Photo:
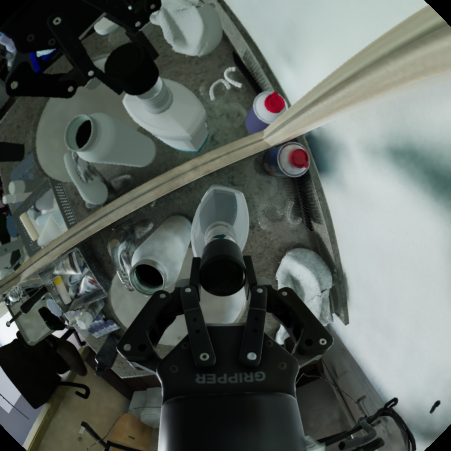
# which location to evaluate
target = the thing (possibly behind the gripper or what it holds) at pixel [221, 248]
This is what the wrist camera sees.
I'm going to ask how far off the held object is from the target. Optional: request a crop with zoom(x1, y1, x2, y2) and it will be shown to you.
zoom(180, 200, 280, 300)
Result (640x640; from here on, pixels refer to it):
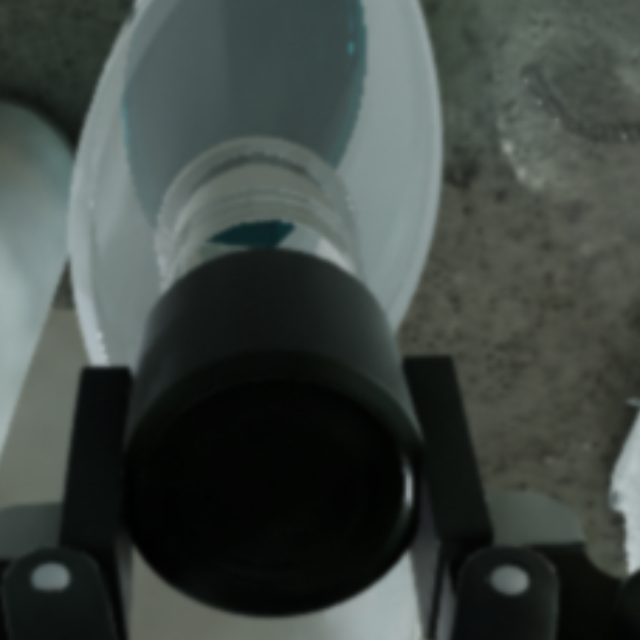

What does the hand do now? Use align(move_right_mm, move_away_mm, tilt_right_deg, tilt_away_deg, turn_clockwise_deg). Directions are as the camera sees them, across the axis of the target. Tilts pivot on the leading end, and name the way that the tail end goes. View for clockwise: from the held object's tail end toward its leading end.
align(0.8, -2.4, 0, -3, 0)
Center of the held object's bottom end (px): [266, 367]
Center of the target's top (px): [265, 307]
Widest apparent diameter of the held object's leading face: 262 px
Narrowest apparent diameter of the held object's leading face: 233 px
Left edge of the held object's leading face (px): [135, 377]
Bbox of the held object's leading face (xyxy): [135, 246, 396, 479]
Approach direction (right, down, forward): [-0.05, -0.24, 0.97]
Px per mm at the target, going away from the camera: 5.4
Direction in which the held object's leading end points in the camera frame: [-0.05, -0.28, 0.96]
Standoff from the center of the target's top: 21.0 mm
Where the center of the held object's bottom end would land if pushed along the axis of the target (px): [262, 321]
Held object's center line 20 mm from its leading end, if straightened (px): [270, 420]
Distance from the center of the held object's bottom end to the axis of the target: 2.5 mm
